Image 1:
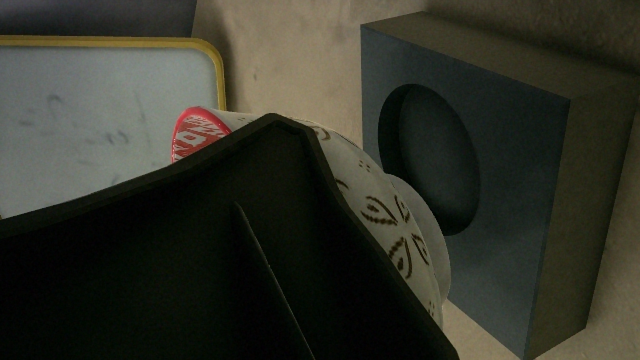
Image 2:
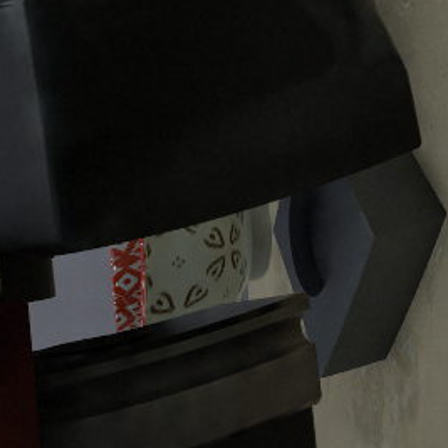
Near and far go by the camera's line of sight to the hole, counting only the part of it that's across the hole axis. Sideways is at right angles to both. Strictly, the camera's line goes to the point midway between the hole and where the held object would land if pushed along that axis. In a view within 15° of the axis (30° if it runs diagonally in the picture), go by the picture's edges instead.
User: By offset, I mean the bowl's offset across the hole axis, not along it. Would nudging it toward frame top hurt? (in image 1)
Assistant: No
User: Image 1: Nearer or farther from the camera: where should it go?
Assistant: farther
